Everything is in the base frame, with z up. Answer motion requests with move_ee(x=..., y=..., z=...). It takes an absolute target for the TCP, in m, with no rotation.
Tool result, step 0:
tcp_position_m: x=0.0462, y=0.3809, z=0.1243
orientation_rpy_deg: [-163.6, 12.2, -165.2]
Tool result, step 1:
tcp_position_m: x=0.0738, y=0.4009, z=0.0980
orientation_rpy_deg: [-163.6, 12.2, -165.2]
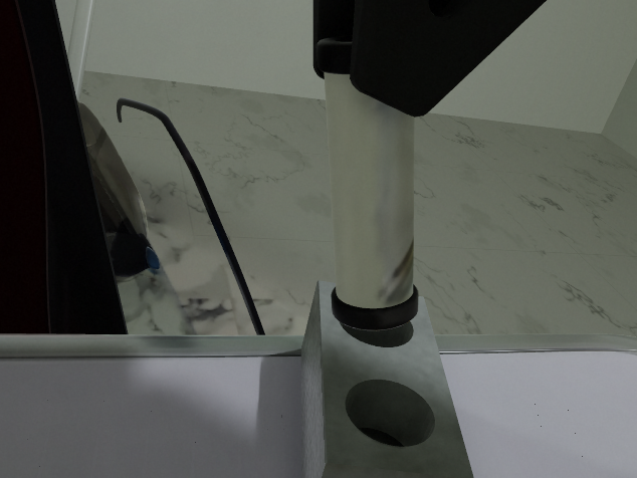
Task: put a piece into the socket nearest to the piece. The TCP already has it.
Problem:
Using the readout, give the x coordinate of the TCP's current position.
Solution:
0.0738 m
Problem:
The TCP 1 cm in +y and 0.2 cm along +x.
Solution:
move_ee(x=0.0758, y=0.4109, z=0.0980)
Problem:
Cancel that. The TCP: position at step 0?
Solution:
x=0.0462, y=0.3809, z=0.1243
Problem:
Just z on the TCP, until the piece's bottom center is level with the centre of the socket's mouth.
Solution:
move_ee(x=0.0738, y=0.4009, z=0.0703)
